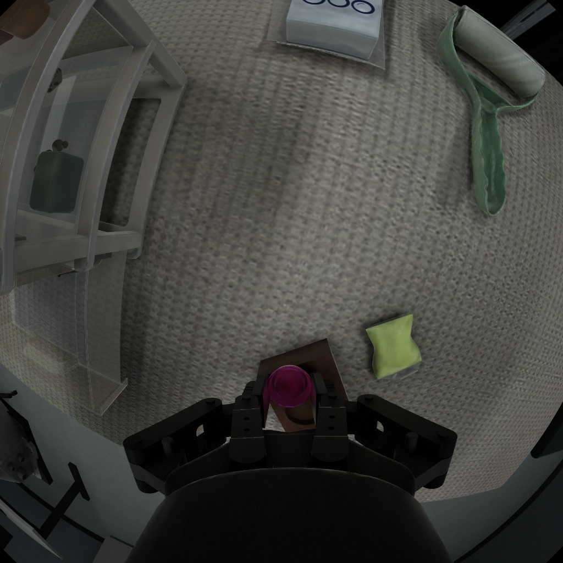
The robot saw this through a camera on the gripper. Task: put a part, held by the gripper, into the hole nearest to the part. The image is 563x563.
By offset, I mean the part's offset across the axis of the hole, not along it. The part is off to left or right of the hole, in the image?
Left
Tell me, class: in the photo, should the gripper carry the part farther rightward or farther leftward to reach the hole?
It should carry it farther rightward.
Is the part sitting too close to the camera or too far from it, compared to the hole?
Too close
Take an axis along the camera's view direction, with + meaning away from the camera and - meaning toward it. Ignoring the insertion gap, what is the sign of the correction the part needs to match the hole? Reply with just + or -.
+
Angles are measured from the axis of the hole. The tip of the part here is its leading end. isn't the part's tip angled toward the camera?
no
